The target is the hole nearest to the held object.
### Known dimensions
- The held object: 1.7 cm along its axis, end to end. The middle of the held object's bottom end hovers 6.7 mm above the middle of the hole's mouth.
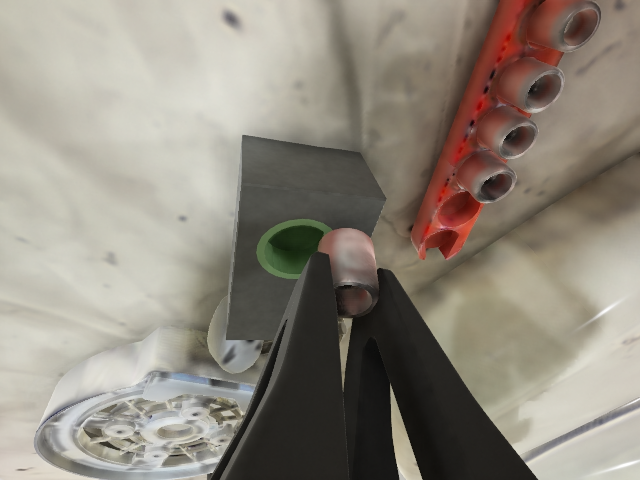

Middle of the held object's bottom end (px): (345, 249)
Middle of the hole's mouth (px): (298, 251)
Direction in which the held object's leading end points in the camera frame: [0.01, -0.65, 0.76]
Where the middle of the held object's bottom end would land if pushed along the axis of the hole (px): (339, 232)

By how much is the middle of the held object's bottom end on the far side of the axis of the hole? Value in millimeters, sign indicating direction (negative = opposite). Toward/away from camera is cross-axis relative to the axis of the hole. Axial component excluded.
-2.8

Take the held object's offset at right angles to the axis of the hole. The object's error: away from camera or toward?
Toward the camera.

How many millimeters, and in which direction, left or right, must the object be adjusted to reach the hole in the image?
12.0 mm, left

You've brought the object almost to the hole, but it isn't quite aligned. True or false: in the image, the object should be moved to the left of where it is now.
True

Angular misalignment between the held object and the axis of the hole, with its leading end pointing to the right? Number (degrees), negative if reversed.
10.2

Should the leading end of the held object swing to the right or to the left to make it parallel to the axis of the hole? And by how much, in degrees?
Left, 10.2°
